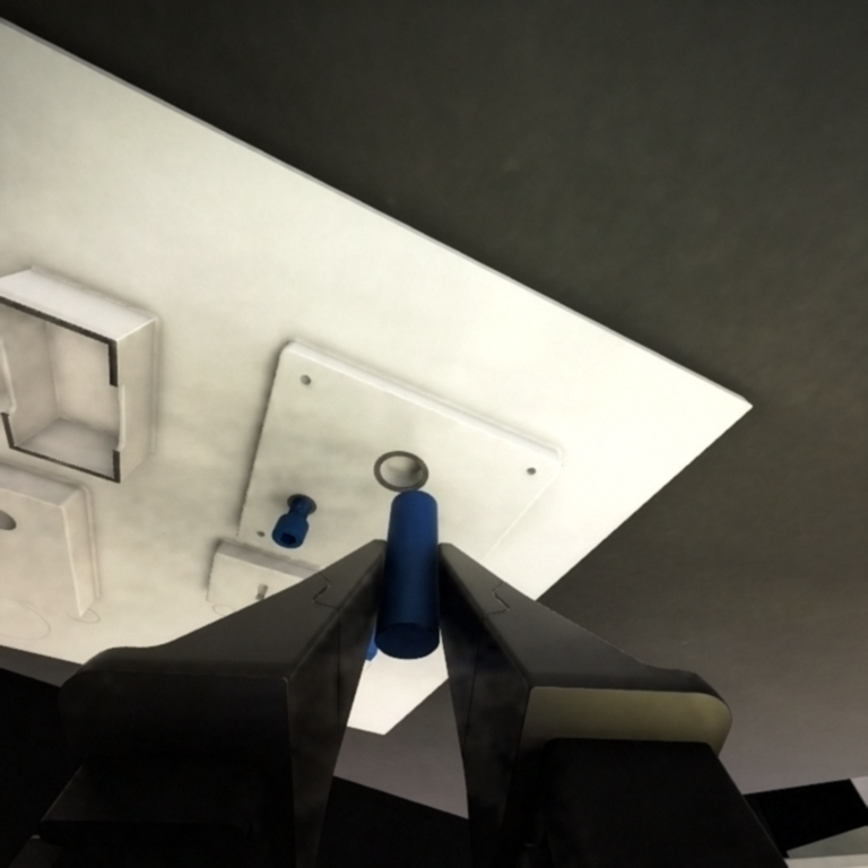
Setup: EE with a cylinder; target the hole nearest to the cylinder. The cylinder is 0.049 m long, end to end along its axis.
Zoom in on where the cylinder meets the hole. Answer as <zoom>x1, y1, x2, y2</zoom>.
<zoom>240, 380, 600, 740</zoom>
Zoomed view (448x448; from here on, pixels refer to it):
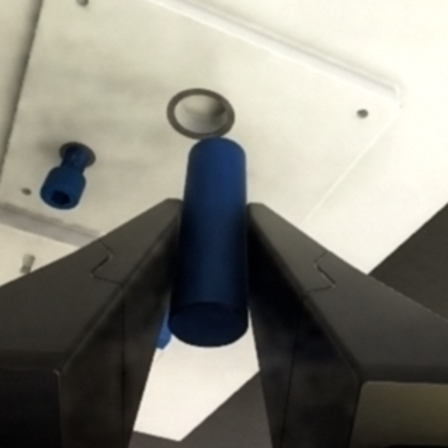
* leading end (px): [217, 157]
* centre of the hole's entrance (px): [200, 115]
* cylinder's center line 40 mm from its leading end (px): [210, 286]
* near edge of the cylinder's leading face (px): [221, 135]
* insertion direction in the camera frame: [0.06, -0.59, 0.81]
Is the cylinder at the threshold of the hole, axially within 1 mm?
no
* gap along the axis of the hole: 21.1 mm
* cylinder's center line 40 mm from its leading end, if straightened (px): [199, 291]
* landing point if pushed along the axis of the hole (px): [223, 109]
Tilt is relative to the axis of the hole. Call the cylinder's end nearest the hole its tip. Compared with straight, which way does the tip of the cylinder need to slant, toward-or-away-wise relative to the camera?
Toward the camera
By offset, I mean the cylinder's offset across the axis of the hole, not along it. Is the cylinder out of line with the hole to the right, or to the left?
right
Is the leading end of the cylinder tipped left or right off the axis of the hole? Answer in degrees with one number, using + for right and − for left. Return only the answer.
-3
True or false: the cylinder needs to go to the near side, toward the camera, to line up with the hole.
False
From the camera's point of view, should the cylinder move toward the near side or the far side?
Toward the far side.
